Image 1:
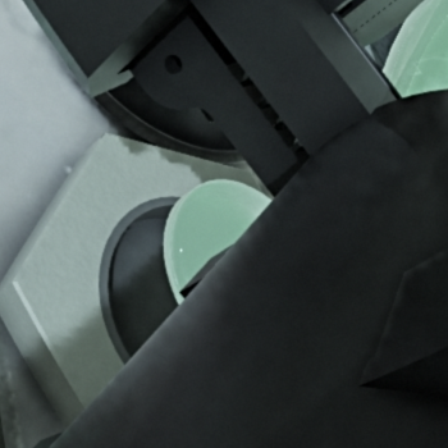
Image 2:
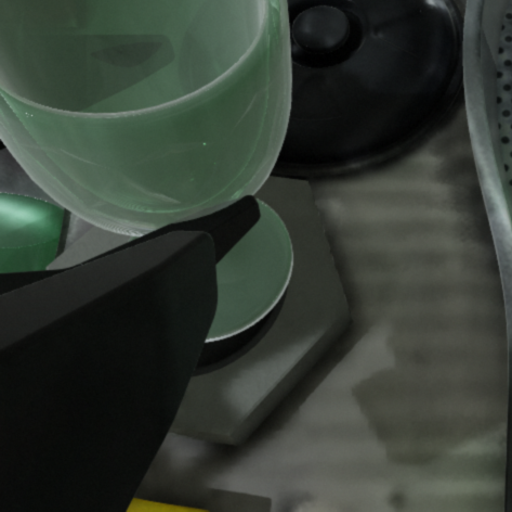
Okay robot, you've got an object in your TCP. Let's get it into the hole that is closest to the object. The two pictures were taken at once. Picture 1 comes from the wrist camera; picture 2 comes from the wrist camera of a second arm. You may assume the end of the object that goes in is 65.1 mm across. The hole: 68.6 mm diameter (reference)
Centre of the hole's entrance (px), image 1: [203, 303]
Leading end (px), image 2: [209, 265]
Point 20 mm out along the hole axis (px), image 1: [243, 284]
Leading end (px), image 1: [246, 278]
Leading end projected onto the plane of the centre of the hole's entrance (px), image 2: [218, 278]
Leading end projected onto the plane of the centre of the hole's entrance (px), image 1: [220, 291]
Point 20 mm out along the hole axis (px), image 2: [182, 268]
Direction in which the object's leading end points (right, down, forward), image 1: [-0.73, 0.54, 0.43]
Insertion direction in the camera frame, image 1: [-0.69, 0.49, 0.53]
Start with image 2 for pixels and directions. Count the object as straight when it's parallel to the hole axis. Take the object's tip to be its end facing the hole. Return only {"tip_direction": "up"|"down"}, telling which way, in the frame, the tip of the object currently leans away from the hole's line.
{"tip_direction": "down"}
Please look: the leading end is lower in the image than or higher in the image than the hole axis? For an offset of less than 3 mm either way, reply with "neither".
Higher
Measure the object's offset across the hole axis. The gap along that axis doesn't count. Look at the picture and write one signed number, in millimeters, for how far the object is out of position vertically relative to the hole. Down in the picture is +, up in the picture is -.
-3.9 mm
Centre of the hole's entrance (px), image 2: [196, 286]
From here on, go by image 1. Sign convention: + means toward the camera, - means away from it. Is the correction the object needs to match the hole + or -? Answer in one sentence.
The correction is +.
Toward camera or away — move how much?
9.0 mm toward the camera.
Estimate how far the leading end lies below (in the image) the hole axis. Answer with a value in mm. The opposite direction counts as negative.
-1.3
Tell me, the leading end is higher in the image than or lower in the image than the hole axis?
Higher
